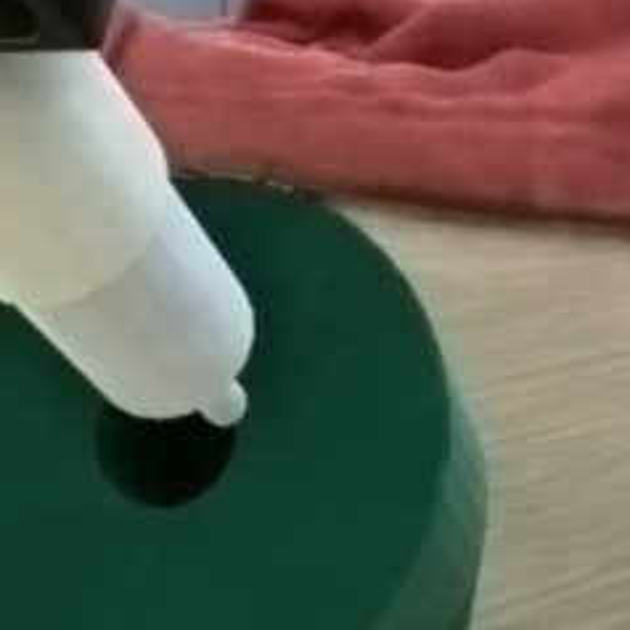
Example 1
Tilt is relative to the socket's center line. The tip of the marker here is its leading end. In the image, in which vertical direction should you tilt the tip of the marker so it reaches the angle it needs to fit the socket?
Up
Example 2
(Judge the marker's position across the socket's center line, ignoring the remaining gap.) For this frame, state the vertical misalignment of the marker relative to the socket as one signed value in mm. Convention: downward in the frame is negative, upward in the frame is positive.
-2 mm
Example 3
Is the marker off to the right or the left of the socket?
It's off to the right.
